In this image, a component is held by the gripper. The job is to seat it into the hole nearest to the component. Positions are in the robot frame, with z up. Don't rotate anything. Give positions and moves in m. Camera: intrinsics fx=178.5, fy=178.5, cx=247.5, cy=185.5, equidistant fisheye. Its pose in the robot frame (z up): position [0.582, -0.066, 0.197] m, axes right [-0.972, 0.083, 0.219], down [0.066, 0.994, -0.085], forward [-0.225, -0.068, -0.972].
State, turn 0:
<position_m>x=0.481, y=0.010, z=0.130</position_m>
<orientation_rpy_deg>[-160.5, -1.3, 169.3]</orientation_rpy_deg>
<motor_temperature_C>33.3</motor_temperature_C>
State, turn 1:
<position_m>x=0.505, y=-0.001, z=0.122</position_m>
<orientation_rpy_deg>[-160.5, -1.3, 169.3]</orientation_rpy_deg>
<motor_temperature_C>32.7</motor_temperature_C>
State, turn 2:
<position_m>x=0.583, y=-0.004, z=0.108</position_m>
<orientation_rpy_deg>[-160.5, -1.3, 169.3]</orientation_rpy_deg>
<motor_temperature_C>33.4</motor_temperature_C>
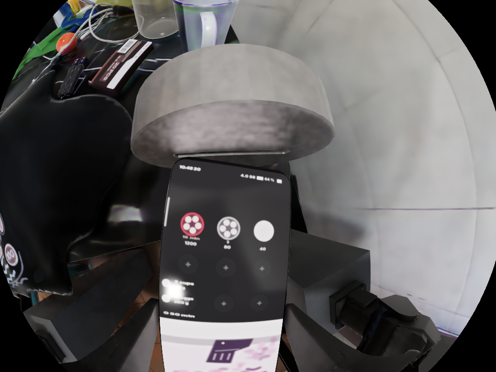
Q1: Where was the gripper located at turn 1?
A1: x=0.505, y=-0.001, z=0.122

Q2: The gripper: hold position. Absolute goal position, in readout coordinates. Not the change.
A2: x=0.583, y=-0.004, z=0.108

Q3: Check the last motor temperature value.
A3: 33.4 C
